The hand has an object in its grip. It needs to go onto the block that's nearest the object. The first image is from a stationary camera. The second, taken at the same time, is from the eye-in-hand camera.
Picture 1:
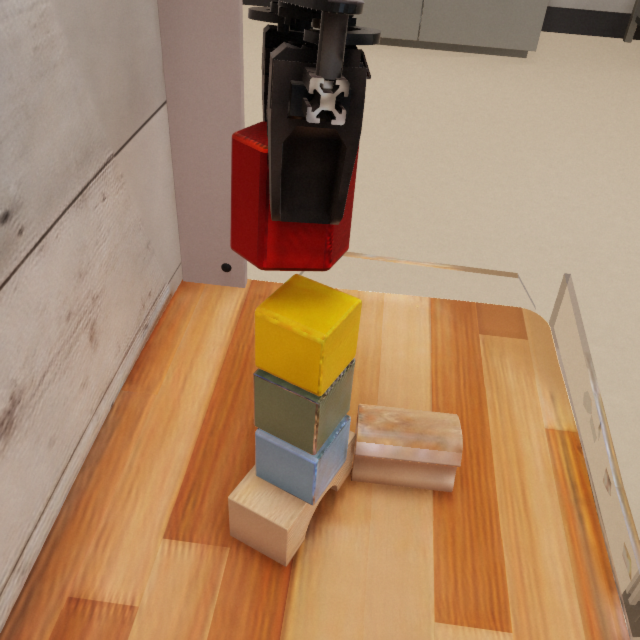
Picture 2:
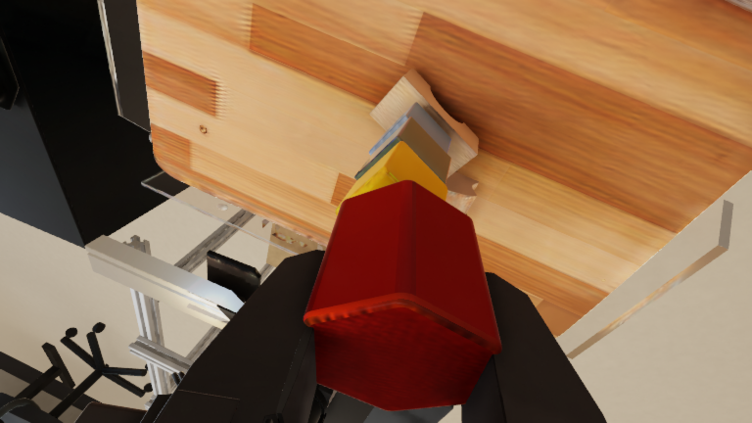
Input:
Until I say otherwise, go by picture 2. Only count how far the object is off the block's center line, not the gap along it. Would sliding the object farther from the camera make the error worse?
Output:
No
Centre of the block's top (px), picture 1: (309, 302)
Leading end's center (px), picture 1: (289, 250)
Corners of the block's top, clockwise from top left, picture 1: (253, 307), (295, 270), (363, 297), (324, 338)
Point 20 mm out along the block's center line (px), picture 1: (311, 256)
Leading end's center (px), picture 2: (401, 237)
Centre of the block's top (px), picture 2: (384, 219)
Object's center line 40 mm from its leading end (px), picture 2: (394, 363)
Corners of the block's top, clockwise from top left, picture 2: (333, 214), (384, 168), (441, 225), (384, 262)
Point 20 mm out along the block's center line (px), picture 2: (368, 253)
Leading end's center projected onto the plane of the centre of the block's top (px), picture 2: (411, 209)
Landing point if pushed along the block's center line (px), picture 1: (288, 288)
